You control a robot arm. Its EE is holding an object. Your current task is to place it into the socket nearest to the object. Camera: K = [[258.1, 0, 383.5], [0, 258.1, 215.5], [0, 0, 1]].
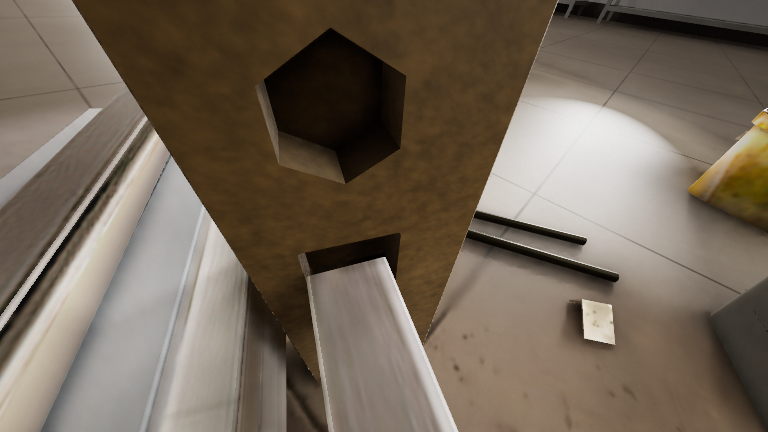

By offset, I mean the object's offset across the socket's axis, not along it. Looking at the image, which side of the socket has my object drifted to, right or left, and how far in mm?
Left, 2.5 mm

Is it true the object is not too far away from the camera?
No

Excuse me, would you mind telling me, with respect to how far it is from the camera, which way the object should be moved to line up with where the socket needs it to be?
Nearer the camera

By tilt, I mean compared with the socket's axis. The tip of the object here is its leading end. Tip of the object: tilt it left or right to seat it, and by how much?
Right by 2°
